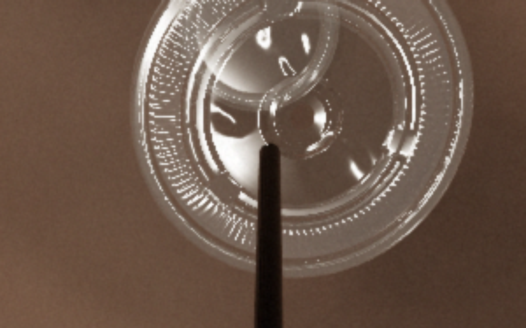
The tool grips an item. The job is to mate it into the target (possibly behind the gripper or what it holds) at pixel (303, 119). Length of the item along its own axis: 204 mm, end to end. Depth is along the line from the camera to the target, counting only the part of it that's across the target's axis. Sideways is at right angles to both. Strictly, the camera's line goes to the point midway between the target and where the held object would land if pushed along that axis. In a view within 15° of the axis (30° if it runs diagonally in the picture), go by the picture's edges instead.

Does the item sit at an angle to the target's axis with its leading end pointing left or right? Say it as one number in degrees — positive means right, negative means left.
7

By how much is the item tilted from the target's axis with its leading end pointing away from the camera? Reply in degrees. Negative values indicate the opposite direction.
-1

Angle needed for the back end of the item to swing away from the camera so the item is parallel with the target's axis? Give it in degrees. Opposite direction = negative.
-1

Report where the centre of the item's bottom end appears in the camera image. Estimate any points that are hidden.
(269, 153)

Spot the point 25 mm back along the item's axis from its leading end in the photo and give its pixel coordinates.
(269, 188)

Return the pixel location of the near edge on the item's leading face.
(265, 143)

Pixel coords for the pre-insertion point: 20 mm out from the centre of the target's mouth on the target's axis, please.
(313, 138)

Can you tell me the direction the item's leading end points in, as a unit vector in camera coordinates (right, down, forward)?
[0.04, -0.57, 0.82]

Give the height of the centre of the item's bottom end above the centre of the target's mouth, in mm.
26.3

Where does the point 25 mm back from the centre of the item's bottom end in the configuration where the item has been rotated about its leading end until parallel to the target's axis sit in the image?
(279, 182)

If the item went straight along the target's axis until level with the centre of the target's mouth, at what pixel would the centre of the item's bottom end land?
(260, 127)

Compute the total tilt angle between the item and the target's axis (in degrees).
7
